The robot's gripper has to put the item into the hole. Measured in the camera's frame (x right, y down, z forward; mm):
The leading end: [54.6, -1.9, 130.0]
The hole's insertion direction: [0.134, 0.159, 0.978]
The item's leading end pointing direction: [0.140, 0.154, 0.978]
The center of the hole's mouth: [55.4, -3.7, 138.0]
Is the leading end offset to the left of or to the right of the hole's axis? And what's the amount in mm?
0 mm

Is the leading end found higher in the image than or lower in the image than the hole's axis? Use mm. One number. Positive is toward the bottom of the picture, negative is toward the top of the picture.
3

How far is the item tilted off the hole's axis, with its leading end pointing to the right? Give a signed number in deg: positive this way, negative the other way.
0

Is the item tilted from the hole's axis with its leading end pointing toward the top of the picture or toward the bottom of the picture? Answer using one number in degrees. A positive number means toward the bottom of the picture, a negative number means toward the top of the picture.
0
